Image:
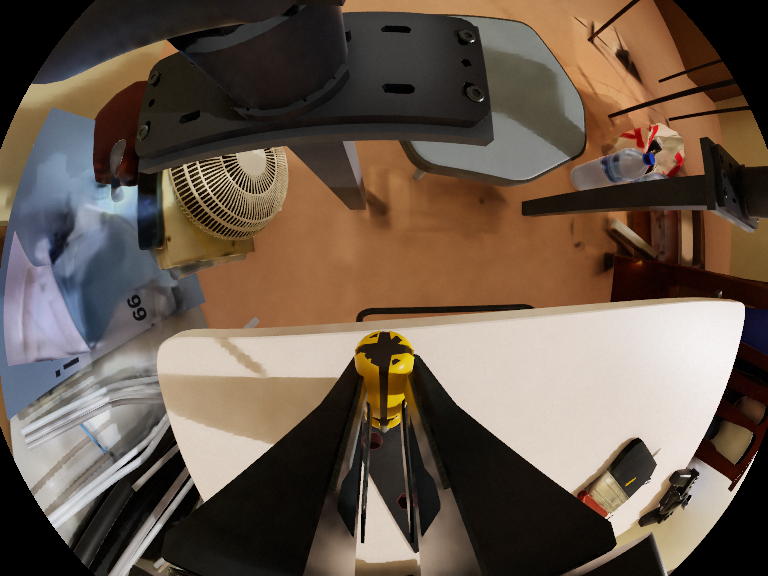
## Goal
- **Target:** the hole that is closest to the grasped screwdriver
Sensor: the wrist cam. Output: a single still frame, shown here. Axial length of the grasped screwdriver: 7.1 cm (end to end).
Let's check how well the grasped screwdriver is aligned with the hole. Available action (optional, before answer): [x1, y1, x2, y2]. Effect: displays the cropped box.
[330, 380, 430, 480]
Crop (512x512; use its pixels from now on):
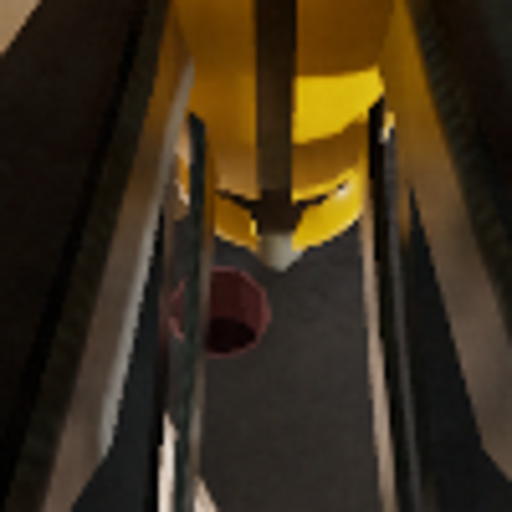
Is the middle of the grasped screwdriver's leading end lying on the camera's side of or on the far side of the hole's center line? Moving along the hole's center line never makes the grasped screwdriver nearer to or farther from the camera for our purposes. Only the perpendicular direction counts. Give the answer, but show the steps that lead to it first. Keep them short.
Leading end at (277, 254), hole at (219, 311)
Gap along the axis ≈ 1.7 mm
Pushed straight in, it lands at (277, 260)
Its miss has a component of 49.2 px away from the camera
Scale that way ≈ 9.4 px/mm
Offset = 49.2 / 9.4 = 5.2 mm
=> Far side
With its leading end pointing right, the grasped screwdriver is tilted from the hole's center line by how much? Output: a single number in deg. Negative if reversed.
1
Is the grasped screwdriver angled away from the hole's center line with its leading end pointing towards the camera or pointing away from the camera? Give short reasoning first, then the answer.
If it were straight, the grasped screwdriver would be seen about 20° from end-on
It's seen about 18° from end-on
Its tail end leans 20 - 18 = 2° towards the camera, so its leading end points away from the camera
=> Away
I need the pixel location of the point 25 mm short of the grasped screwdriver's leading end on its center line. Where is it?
(275, 160)
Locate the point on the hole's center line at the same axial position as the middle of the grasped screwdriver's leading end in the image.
(219, 306)
